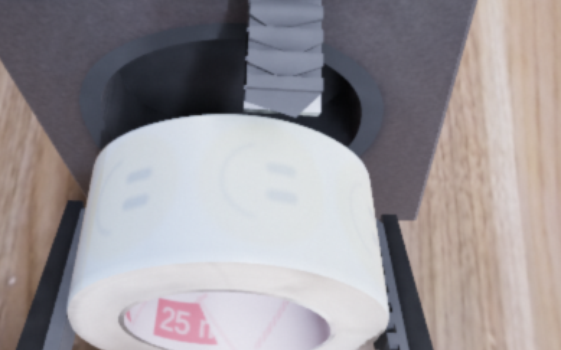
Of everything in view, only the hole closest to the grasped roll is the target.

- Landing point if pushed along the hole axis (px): (231, 128)

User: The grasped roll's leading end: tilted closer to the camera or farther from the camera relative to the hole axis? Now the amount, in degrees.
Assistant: 0°
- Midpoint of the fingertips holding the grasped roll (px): (231, 227)
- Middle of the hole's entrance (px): (228, 122)

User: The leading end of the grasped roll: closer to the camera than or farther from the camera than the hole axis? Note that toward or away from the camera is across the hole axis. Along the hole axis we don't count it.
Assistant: Farther
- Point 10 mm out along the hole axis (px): (227, 158)
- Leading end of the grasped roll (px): (228, 188)
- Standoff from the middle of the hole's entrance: 16 mm
